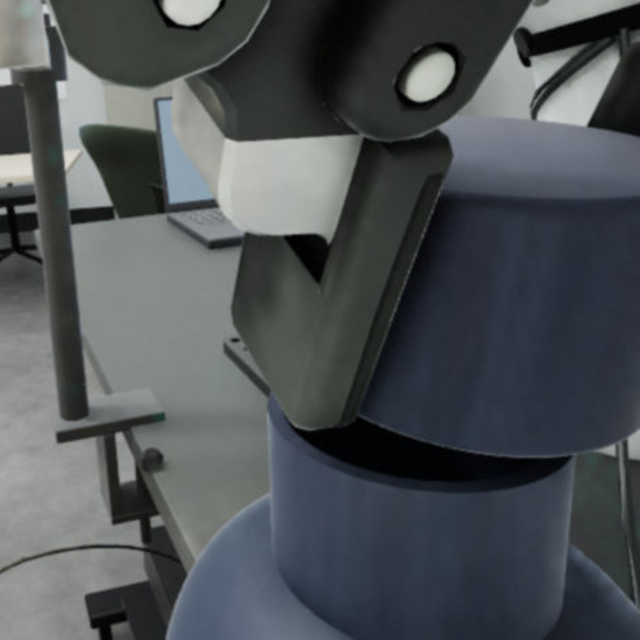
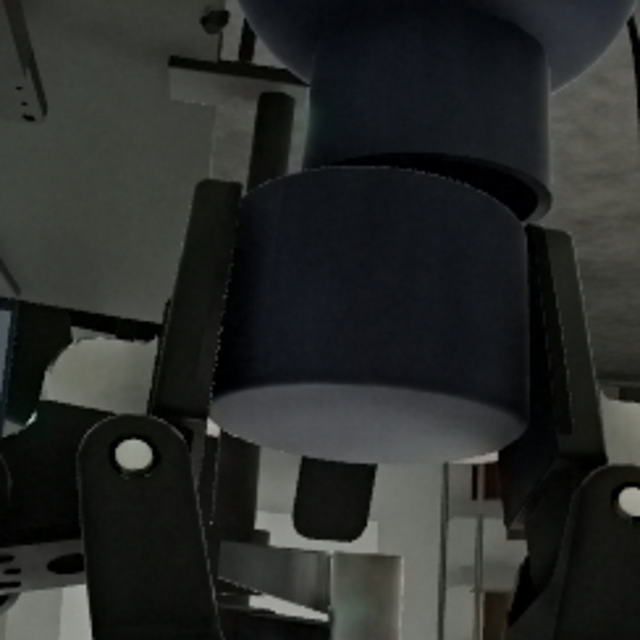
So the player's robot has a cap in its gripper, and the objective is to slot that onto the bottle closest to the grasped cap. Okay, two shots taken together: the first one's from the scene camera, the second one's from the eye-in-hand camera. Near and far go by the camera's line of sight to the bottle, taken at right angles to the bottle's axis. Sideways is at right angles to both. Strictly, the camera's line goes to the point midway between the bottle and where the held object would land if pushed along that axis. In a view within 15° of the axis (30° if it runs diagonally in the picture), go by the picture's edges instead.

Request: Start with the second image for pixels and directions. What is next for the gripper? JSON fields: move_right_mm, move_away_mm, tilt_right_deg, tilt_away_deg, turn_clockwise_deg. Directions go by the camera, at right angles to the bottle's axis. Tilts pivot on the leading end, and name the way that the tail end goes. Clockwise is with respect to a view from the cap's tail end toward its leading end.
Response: {"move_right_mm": 6.7, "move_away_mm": 0.3, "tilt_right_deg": 0, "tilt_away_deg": 8, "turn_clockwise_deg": 0}
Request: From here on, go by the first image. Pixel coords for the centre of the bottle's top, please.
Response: (409,409)
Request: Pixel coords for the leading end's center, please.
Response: (451,357)
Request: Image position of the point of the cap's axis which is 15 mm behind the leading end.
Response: (468,251)
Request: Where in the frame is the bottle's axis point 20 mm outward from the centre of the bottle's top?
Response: (412,262)
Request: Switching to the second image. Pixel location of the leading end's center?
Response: (376,237)
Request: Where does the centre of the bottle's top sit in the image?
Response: (425,202)
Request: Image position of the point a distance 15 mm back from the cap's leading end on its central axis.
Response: (370,337)
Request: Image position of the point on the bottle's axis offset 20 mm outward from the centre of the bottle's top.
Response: (420,338)
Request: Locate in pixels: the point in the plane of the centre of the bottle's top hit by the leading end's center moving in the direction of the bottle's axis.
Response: (379,199)
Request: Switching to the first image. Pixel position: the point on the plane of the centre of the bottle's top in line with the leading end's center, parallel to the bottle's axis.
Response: (449,397)
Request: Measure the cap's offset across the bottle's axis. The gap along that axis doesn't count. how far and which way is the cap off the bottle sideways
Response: 5 mm right
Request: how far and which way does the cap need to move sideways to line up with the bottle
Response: 5 mm left
